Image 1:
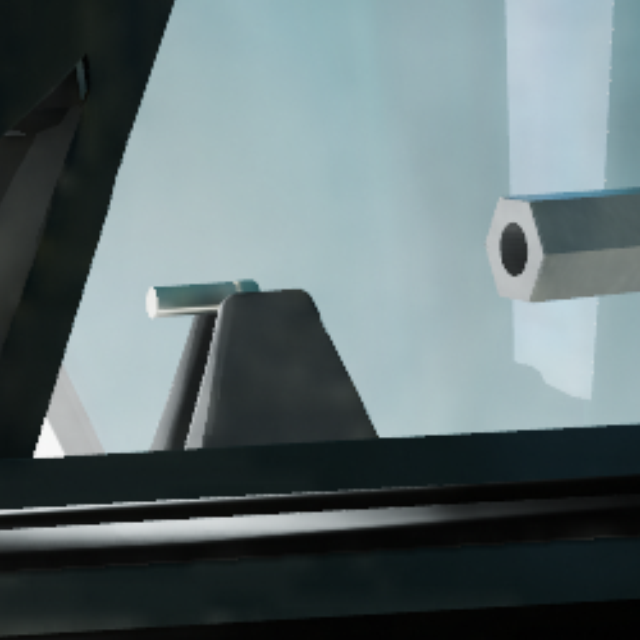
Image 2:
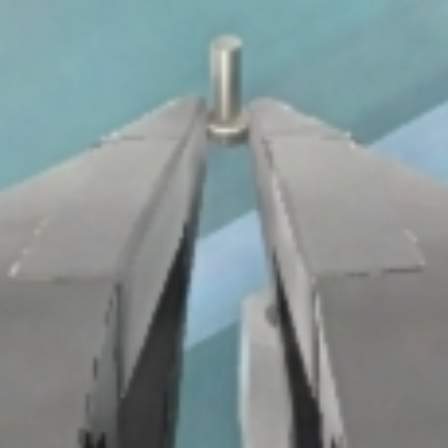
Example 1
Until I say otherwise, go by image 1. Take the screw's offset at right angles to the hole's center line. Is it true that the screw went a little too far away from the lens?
Yes
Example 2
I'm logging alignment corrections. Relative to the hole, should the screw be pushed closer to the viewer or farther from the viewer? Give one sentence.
It should be pushed closer to the viewer.
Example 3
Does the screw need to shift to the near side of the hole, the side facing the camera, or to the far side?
near
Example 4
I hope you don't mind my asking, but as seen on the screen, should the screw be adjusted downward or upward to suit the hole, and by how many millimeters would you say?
Upward, 4 mm
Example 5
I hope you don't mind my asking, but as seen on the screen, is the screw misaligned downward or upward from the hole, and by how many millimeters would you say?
Downward, 4 mm
